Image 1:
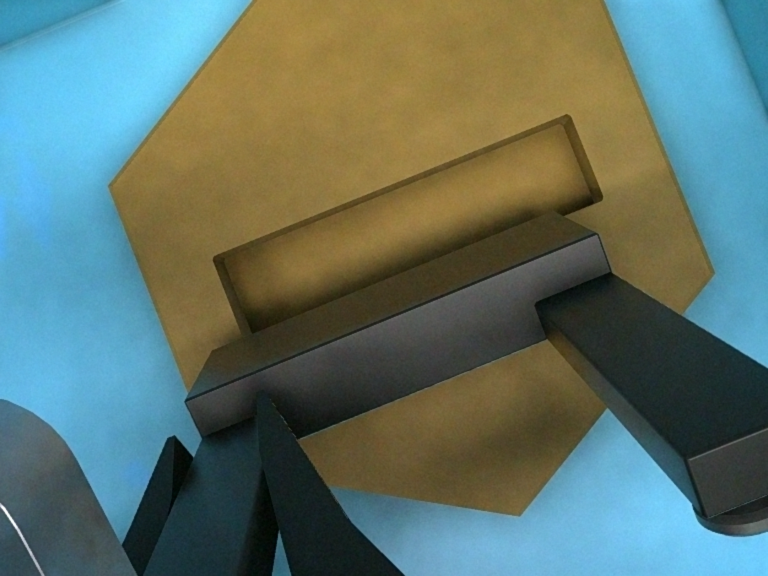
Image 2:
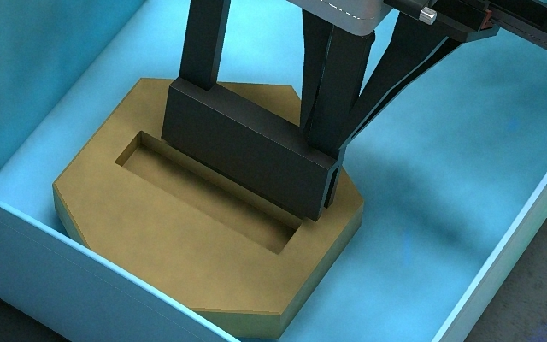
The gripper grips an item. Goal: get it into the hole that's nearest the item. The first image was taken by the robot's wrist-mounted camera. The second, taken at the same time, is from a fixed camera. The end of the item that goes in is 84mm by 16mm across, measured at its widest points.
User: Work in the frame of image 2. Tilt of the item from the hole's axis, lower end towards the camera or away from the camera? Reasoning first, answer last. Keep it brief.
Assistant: Lower end at [246, 170]
50 mm back along its center line: [261, 91]
If it were straight, that would be at [248, 108]
The difference has a component of 19.2 px away from the camera
At about 1.88 px/mm, that's 19.2 / 1.88 = 10.2 mm
Its back end leans asin(10.2 / 50) = 12° that way, so its lower end points towards the camera
Final answer: towards
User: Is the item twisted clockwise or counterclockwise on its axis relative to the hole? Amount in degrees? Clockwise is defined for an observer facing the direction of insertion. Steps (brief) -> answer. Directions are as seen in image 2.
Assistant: Across its lower end, its midline runs from [169, 129] to [324, 212]
Matched to the hole, that would run from [169, 128] to [324, 213]
So it's rolled about 1° counterclockwise
Final answer: counterclockwise, 1°
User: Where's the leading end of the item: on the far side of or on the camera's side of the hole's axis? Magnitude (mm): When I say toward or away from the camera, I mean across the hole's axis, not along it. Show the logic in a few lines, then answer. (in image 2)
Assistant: Lower end at [246, 170], hole at [208, 191]
Gap along the axis ≈ 3.7 mm
Pushed straight in, it lands at [245, 174]
Its miss has a component of 17.3 px away from the camera
Scale that way ≈ 1.85 px/mm
Offset = 17.3 / 1.85 = 9.4 mm
Final answer: far side, 9.4 mm
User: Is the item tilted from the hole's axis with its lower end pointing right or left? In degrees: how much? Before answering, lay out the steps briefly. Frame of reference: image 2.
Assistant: Lower end at [246, 170]
50 mm back along its center line: [261, 91]
If it were straight, that would be at [248, 108]
The difference has a component of 13.5 px right
At about 2.28 px/mm, that's 13.5 / 2.28 = 5.9 mm
Its back end leans asin(5.9 / 50) = 7° that way, so its lower end points left
Final answer: left, 7°
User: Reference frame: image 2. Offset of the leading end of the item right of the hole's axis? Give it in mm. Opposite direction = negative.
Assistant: +17.1
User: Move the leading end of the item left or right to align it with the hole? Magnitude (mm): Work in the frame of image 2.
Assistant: left, 17.1 mm
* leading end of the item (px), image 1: [394, 312]
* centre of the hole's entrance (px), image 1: [405, 228]
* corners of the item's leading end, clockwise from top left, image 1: [210, 350], [554, 209], [578, 274], [239, 411]
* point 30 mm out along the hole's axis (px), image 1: [401, 216]
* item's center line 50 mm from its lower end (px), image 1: [411, 381]
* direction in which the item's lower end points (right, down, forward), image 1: [-0.05, -0.21, 0.98]
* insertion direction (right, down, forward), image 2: [-0.03, 0.54, 0.84]
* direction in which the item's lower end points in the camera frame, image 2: [-0.15, 0.69, 0.71]
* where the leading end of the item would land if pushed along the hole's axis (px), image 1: [394, 312]
